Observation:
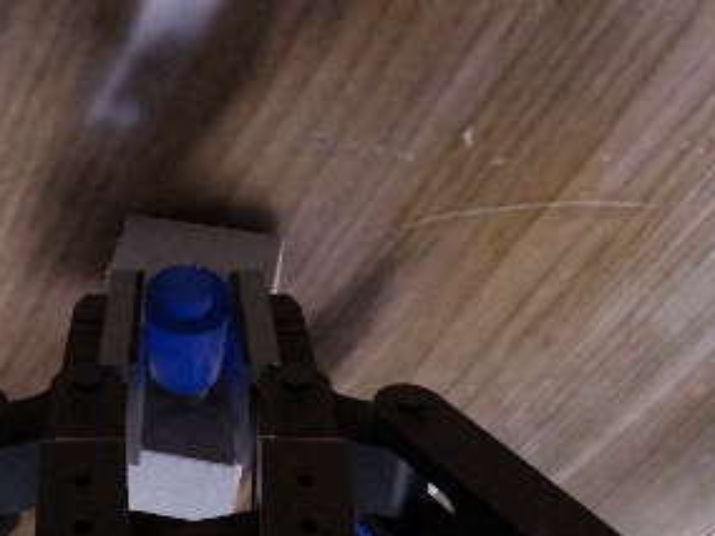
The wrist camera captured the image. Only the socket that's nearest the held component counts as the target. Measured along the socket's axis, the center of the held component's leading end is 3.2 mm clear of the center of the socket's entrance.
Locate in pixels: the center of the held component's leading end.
(185, 365)
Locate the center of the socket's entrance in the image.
(161, 381)
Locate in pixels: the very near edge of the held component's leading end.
(184, 395)
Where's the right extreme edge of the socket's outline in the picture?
(208, 382)
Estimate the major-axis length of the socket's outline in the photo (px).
92 px
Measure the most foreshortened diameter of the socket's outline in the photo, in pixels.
69 px
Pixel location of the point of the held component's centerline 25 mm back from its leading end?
(187, 294)
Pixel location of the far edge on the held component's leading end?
(185, 336)
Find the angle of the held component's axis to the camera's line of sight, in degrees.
34 deg
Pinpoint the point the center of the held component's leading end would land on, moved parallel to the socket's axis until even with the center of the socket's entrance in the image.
(185, 375)
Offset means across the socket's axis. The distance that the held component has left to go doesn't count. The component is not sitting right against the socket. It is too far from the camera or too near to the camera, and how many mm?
Too far from the camera, by 2.0 mm.
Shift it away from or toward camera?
Toward
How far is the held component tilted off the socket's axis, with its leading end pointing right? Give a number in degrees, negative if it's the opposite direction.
0
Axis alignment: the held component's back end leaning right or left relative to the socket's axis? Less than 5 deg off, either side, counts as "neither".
neither
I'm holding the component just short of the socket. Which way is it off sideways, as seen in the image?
Right.
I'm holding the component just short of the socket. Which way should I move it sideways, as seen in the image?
Left.
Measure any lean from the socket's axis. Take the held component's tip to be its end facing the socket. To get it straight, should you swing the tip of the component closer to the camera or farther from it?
closer
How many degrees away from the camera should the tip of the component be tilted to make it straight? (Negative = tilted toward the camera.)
-9°
